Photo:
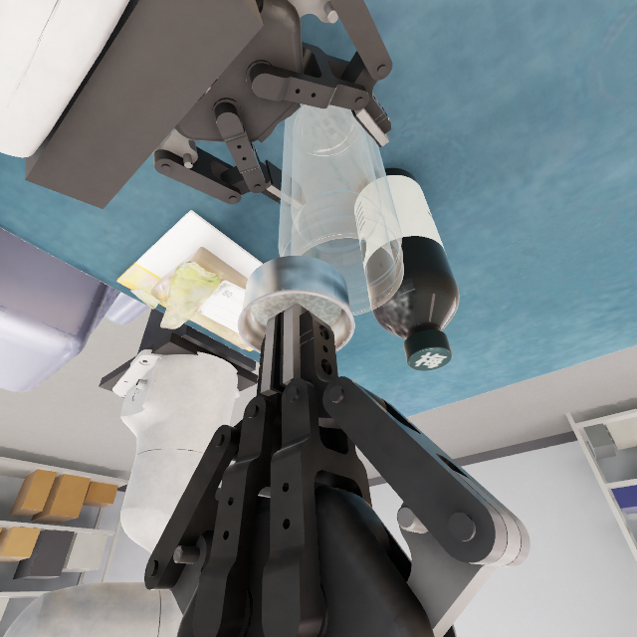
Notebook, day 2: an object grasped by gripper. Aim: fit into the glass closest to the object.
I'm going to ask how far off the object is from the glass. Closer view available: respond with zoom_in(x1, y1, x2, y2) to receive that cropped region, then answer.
zoom_in(140, 80, 450, 390)
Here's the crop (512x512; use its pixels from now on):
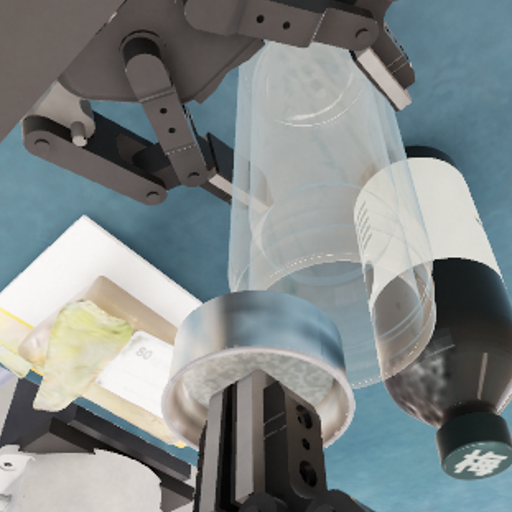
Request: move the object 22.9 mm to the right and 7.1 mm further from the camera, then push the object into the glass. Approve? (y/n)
Yes. It's already straight, so go ahead.
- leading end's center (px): (259, 351)
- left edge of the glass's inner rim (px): (247, 336)
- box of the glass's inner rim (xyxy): [247, 262, 423, 386]
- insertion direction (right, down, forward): [-0.04, -0.79, 0.61]
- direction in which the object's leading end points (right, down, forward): [-0.03, -0.79, 0.61]
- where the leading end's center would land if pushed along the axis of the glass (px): (259, 319)
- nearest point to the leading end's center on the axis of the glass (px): (338, 363)
